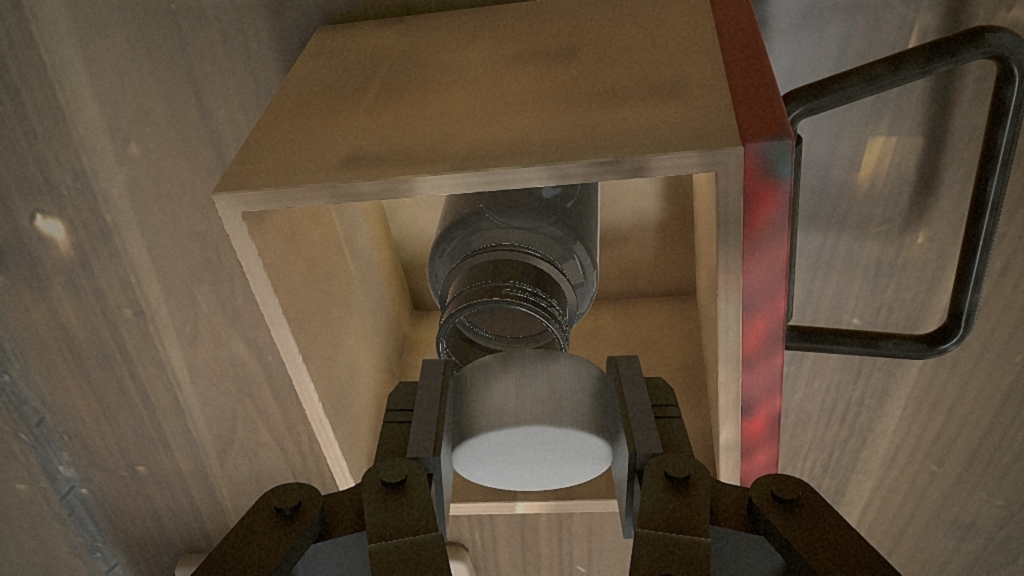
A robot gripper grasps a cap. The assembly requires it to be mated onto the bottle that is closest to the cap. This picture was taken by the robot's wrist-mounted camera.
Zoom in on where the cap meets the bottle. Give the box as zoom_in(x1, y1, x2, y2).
zoom_in(360, 220, 660, 520)
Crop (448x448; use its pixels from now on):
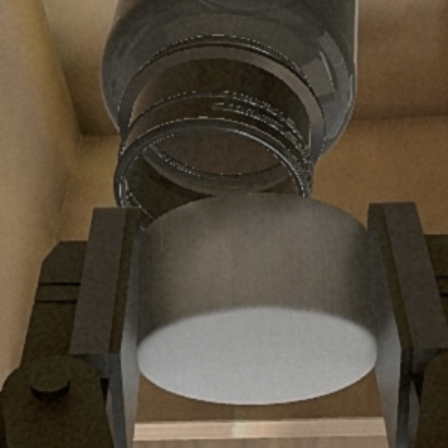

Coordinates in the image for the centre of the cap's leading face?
(253, 250)

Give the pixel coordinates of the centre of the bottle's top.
(210, 199)

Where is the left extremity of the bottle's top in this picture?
(111, 186)

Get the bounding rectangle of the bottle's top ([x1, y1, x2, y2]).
[111, 123, 310, 268]

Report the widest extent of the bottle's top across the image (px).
200 px

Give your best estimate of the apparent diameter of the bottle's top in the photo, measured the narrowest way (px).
144 px

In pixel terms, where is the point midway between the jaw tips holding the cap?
(254, 276)

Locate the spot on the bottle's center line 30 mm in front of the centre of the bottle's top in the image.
(190, 341)

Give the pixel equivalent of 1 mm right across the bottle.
6.1

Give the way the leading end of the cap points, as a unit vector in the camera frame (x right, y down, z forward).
[-0.02, -0.83, 0.56]

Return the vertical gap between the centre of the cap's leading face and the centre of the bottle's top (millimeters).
10.9 mm

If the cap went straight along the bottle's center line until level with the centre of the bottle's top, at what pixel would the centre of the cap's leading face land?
(258, 202)

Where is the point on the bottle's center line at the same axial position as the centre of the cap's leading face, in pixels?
(203, 247)

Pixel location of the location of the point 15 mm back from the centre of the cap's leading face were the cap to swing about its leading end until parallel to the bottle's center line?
(246, 323)

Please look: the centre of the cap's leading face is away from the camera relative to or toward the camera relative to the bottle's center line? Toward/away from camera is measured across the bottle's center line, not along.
Toward

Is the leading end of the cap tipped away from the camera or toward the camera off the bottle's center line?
Toward

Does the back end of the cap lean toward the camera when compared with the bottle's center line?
No

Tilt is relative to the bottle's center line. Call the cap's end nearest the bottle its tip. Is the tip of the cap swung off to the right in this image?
No.

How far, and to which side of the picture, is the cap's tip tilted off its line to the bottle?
7° to the left

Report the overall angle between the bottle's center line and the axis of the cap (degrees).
18°
